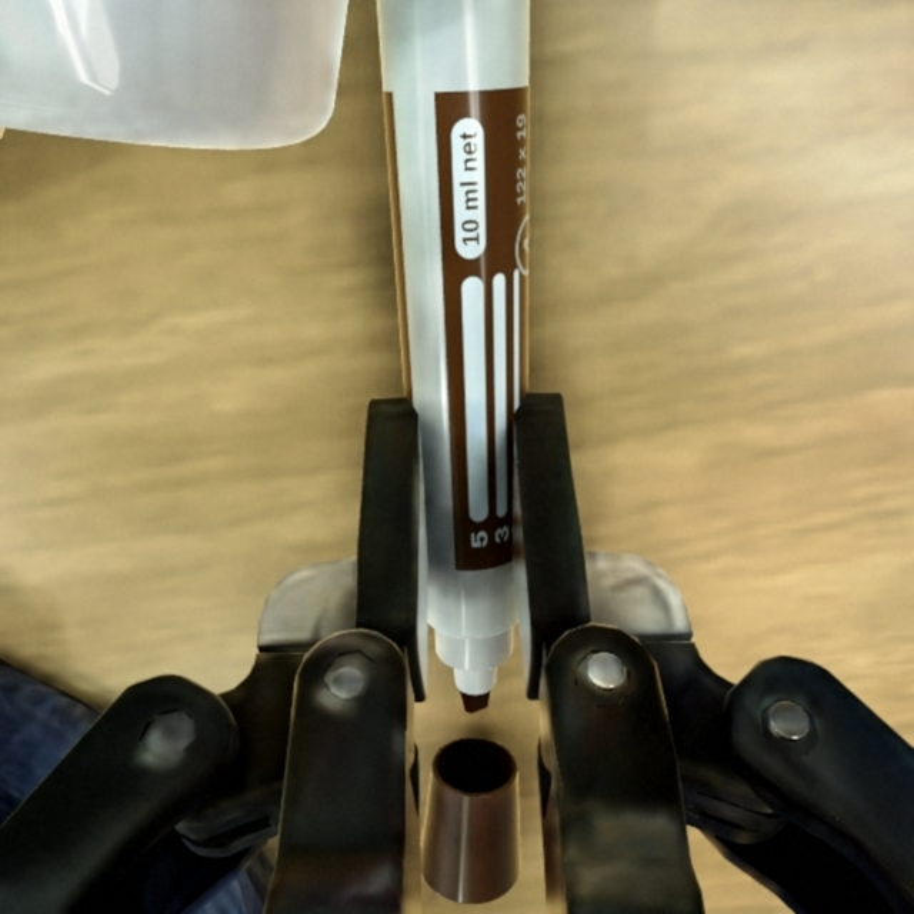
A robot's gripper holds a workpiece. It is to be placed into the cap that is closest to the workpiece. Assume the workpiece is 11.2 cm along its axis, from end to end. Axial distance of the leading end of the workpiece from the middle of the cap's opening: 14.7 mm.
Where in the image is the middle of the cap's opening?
(474, 764)
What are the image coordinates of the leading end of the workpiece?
(478, 712)
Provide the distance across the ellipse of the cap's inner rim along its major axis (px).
79 px
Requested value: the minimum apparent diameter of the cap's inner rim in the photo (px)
54 px
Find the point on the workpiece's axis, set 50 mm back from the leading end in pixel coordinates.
(469, 437)
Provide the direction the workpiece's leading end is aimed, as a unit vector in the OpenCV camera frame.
[0.03, 0.91, 0.41]
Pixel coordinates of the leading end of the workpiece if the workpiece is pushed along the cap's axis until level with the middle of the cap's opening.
(475, 781)
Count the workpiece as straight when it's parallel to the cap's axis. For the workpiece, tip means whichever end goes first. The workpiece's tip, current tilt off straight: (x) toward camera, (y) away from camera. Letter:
y
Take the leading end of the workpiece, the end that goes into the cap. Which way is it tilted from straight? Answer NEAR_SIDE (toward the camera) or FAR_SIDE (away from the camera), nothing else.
FAR_SIDE
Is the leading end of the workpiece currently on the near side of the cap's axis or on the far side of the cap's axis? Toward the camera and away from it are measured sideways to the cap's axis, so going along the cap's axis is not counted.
near side
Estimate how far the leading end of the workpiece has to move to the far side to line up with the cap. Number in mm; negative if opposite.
+4.1
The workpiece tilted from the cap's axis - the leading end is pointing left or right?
right
